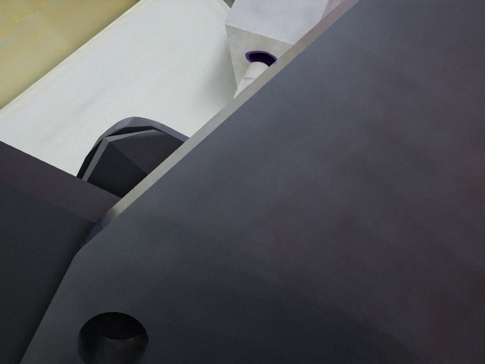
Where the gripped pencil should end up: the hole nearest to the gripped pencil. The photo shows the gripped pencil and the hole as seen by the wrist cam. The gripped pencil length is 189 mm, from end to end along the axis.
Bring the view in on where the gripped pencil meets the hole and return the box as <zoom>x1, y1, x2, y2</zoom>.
<zoom>190, 0, 290, 100</zoom>
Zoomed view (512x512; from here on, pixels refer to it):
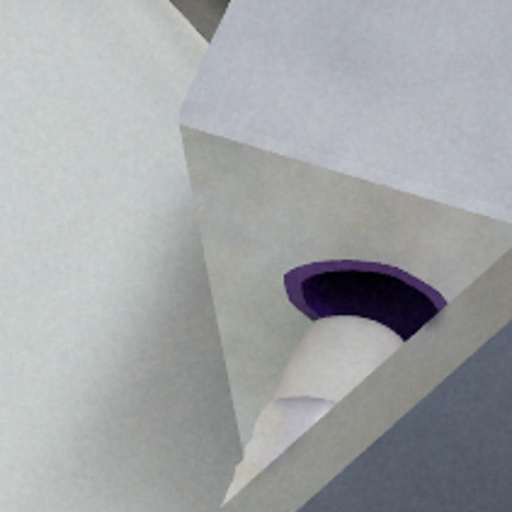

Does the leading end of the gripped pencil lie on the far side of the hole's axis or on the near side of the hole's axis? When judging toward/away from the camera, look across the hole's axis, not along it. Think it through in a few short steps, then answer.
Leading end at [365, 343], hole at [378, 314]
Gap along the axis ≈ 0.6 mm
Pushed straight in, it lands at [369, 335]
Its miss has a component of 22.7 px to the far side
Scale that way ≈ 8.68 px/mm
Offset = 22.7 / 8.68 = 2.6 mm
Answer: far side

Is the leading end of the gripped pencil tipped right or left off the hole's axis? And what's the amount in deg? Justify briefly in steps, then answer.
Leading end at [365, 343]
10 mm back along its center line: [298, 495]
If it were straight, that would be at [297, 498]
The difference has a component of 0.2 px left
At about 18.56 px/mm, that's 0.2 / 18.56 = 0.0 mm
Its tail end leans asin(0.0 / 10) = 0° that way
Answer: 0 degrees
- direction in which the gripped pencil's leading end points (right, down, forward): [0.37, -0.88, 0.29]
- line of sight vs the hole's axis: 62 degrees
